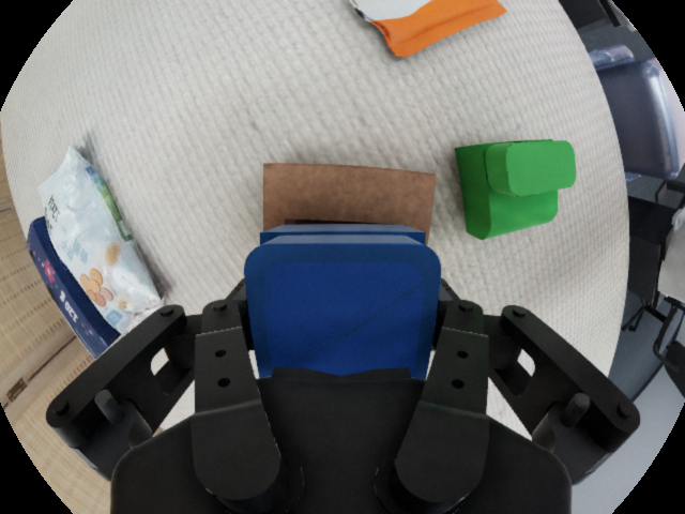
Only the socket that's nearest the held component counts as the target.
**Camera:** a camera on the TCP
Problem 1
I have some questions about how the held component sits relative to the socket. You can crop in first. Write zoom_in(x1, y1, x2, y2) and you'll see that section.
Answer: zoom_in(210, 180, 480, 450)
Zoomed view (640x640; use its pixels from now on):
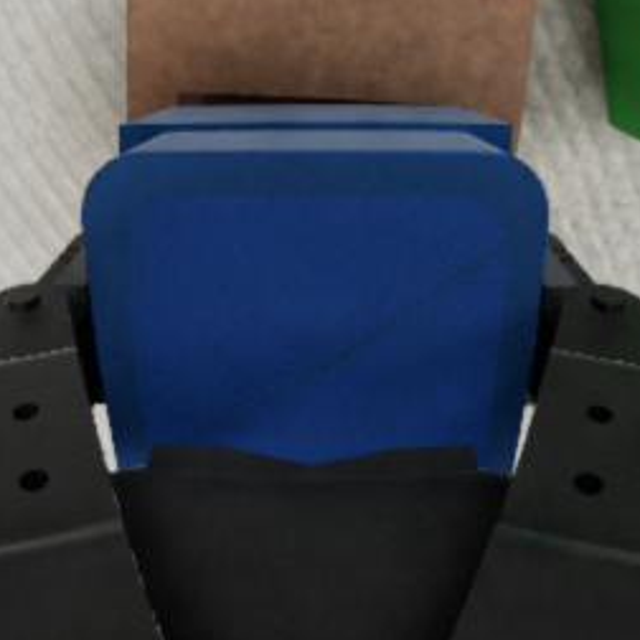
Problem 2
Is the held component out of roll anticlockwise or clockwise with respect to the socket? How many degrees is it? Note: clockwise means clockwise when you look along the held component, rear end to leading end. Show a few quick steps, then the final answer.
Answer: Across its leading end, its midline runs from (177,244) to (453,244)
Matched to the socket, that would run from (177,237) to (452,252)
So it's rolled about 3° anticlockwise
So: Anticlockwise, 3 degrees
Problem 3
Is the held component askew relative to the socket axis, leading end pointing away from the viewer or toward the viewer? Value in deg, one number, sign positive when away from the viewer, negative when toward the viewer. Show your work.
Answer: If it were straight, the held component would be seen about 25° from end-on
It's seen about 18° from end-on
Its rear end leans 25 - 18 = 7° toward the viewer, so its leading end points away from the viewer
So: 7
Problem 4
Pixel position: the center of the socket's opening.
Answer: (315,233)
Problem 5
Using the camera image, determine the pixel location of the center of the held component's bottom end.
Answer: (315,245)
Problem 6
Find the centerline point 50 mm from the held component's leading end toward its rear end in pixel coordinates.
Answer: (315,348)
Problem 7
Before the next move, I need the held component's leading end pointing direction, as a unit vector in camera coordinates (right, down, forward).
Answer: [0.00, -0.20, 0.98]
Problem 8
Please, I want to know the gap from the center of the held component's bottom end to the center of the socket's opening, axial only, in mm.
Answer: 7.3 mm
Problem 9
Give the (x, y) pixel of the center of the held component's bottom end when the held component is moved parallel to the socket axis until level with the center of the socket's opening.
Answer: (315,232)
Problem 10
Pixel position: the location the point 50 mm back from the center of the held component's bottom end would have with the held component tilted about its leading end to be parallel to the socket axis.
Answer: (321,384)
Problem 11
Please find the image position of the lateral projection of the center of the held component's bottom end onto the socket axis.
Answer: (315,247)
